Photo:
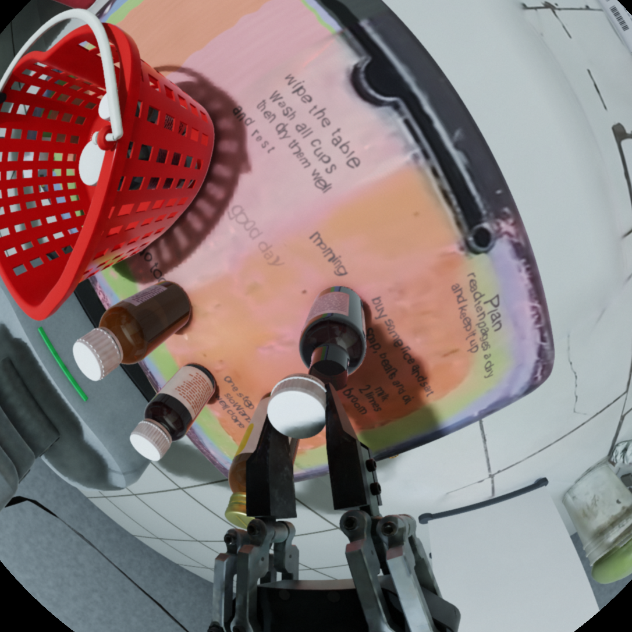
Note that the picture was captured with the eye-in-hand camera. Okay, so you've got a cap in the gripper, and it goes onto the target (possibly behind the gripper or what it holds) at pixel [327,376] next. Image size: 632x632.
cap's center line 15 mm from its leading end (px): (296, 414)
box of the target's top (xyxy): [308, 359, 347, 392]
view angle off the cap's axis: 34°
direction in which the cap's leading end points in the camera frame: [0.10, -0.21, 0.97]
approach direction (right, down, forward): [0.10, -0.32, 0.94]
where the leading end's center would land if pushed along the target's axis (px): (306, 381)
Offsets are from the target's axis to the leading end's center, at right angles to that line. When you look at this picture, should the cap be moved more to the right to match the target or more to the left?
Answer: right
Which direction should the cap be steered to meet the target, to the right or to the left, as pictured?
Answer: It should be steered to the right.
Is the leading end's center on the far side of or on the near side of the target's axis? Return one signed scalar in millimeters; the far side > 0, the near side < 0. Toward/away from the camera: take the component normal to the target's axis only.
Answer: 5.8
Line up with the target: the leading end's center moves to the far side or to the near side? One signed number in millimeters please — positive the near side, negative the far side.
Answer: 5.8
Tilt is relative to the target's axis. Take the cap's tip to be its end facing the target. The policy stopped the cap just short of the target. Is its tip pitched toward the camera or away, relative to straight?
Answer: Its tip is pitched away from the camera.
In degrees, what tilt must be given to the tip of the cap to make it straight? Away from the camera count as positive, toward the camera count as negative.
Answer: -6°
